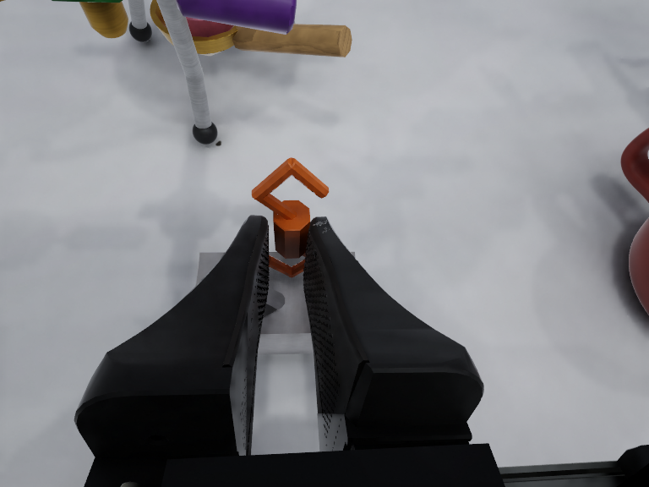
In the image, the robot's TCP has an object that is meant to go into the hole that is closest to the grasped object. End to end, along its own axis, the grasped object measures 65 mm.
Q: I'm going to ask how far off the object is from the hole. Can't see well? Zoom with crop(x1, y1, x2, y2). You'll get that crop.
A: crop(160, 110, 420, 370)
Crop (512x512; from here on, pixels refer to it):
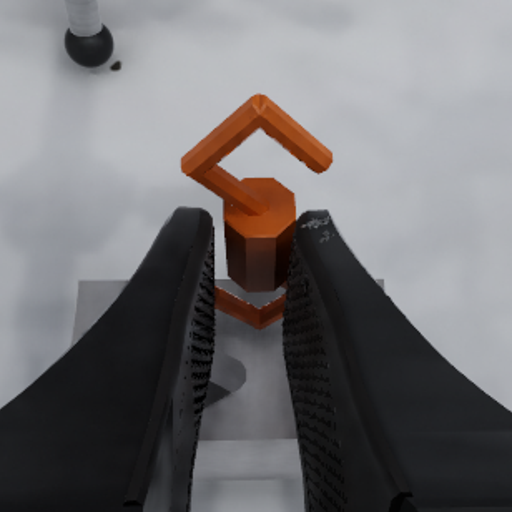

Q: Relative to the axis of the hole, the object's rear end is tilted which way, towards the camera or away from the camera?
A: Away

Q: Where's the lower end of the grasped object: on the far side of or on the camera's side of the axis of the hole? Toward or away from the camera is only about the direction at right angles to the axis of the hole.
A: Far side

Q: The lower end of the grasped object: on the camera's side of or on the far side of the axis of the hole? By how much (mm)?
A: 7.3 mm to the far side

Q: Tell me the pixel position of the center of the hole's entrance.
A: (177, 375)

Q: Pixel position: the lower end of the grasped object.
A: (259, 323)

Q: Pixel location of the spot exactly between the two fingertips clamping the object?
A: (259, 247)

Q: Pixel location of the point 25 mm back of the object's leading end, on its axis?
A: (259, 260)

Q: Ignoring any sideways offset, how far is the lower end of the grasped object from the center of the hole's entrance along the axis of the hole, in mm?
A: 2.4 mm

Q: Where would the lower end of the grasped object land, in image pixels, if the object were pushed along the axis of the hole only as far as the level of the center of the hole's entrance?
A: (259, 327)
